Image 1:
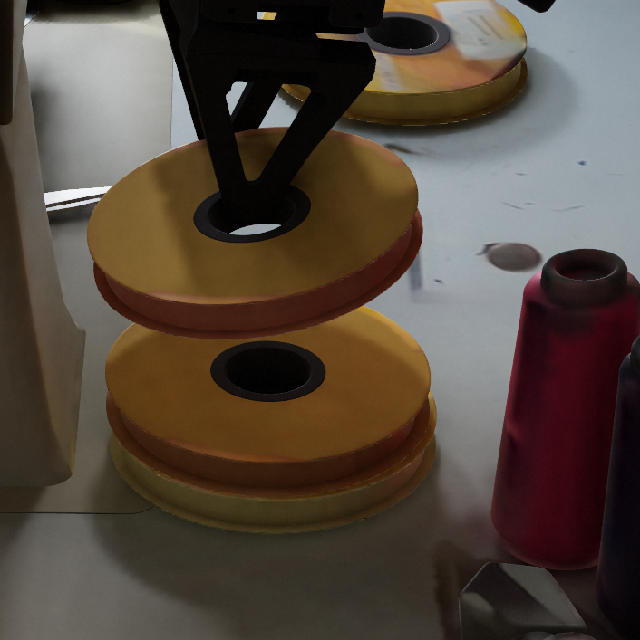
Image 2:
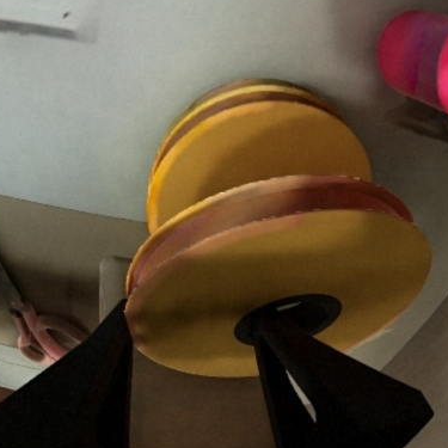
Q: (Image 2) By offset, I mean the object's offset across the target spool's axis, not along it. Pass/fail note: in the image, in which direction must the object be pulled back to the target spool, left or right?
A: Right
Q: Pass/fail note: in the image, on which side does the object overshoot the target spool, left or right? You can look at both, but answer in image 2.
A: Left
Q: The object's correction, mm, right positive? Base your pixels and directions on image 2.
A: 6.7 mm
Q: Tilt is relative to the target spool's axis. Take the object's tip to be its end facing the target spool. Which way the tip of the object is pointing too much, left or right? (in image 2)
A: It points too much to the right.
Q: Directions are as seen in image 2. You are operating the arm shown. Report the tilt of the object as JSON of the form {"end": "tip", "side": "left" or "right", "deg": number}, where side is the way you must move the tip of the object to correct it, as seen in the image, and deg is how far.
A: {"end": "tip", "side": "left", "deg": 4}
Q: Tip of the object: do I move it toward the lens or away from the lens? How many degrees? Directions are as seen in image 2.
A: Away from the lens, 8°
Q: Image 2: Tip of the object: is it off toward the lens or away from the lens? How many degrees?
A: Toward the lens, 8°
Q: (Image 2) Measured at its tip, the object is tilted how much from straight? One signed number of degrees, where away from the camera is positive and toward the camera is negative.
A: -8°
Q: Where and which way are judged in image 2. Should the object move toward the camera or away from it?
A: toward
